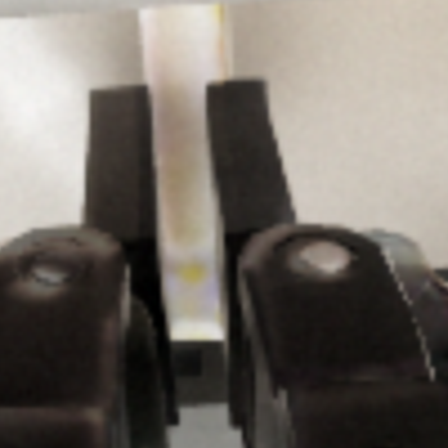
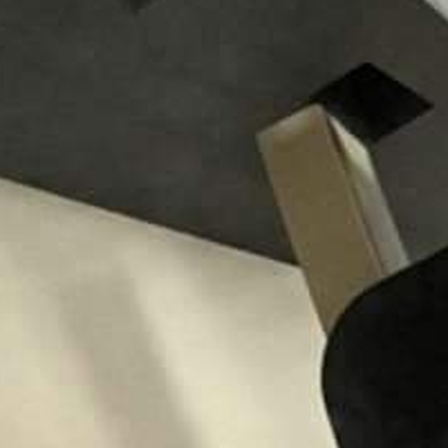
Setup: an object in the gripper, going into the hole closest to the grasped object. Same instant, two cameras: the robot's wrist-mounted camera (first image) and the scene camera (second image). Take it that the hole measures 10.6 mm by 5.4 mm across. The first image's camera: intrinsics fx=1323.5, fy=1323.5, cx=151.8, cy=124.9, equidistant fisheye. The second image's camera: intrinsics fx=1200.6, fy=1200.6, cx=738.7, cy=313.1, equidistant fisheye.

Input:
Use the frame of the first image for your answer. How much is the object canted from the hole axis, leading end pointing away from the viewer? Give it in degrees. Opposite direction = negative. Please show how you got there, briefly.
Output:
Leading end at (205, 332)
30 mm back along its center line: (188, 116)
If it were straight, that would be at (189, 119)
The difference has a component of 2.9 px away from the viewer
At about 4.15 px/mm, that's 2.9 / 4.15 = 0.7 mm
Its back end leans asin(0.7 / 30) = 1° that way, so its leading end points toward the viewer
Final answer: -1
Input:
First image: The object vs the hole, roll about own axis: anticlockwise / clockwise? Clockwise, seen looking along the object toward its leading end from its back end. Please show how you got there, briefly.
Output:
Across its leading end, its midline runs from (168, 330) to (243, 334)
Matched to the hole, that would run from (167, 334) to (244, 330)
So it's rolled about 11° clockwise
Final answer: Clockwise
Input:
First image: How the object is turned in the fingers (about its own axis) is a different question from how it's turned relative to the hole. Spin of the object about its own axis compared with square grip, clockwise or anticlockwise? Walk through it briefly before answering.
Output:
Across its leading end, its midline runs from (168, 330) to (243, 334)
Square in the fingers, that would run from (167, 335) to (244, 329)
So it's rolled about 12° clockwise
Final answer: Clockwise
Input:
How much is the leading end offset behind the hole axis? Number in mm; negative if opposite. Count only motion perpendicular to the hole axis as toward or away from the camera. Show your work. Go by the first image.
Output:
The first image: leading end at (205, 332), hole at (159, 365)
The second image: leading end at (312, 136), hole at (370, 104)
Let g be the gap along the axis, d the offset away from the first image's camera, and s the offset to the right in the first image
s ≈ 6.1 mm
In the first image it looks 3.4 mm out along the axis: 0.78 g + 0.62 d - 0.01 s = 3.4
In the second image it looks -4.1 mm across the axis (right is positive): -0.93 d - 0.37 s = -4.1
Solving: g = 2.9 mm, d = 2.0 mm
Final answer: +2.0
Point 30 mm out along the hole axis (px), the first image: (138, 155)
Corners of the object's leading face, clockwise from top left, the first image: (171, 320), (246, 324), (241, 345), (165, 341)
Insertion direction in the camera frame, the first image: [0.08, 0.88, 0.47]
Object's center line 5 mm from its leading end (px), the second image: (337, 207)
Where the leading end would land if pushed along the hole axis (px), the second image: (297, 97)
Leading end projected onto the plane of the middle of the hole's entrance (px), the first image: (207, 351)
